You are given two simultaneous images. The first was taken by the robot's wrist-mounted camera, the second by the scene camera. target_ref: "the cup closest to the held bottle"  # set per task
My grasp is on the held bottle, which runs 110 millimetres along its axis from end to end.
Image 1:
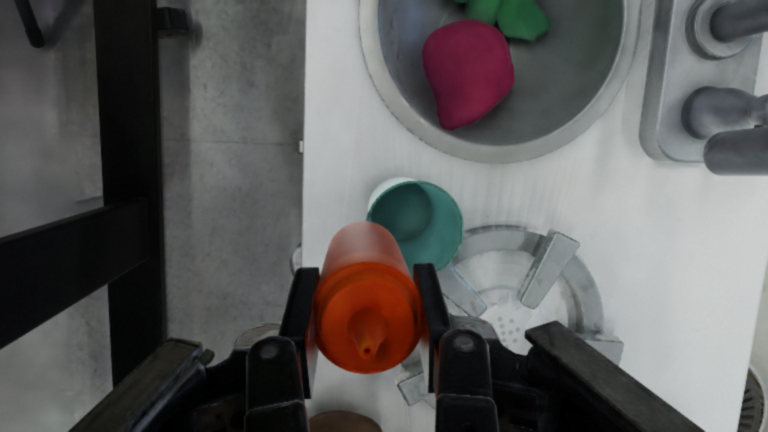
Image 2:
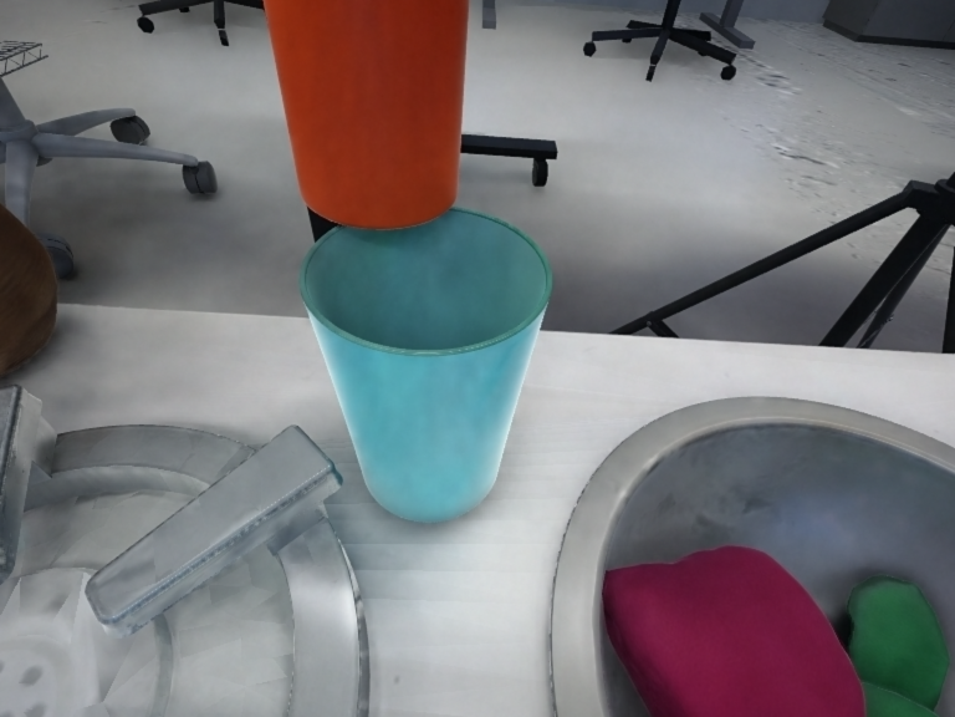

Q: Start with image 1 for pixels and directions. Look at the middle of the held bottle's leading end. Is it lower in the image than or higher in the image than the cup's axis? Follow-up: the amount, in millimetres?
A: lower, 11 mm

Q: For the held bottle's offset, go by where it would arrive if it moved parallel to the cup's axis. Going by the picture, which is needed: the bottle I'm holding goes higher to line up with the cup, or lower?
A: higher

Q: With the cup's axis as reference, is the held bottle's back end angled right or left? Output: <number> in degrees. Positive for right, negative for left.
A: -0.8

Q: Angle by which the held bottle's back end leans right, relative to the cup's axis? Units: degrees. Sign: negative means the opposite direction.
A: -0.8

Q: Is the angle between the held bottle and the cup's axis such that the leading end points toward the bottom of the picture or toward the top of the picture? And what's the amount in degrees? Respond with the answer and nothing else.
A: down, 1.3°
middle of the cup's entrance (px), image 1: (414, 230)
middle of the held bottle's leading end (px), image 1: (363, 256)
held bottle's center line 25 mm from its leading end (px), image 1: (364, 269)
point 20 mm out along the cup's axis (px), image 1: (420, 239)
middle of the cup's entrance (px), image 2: (428, 266)
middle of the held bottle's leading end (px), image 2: (381, 192)
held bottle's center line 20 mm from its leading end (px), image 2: (375, 93)
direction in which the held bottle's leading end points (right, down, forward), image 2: [-0.08, 0.70, 0.70]
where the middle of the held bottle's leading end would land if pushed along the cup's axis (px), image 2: (382, 200)
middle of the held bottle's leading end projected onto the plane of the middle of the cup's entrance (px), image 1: (363, 255)
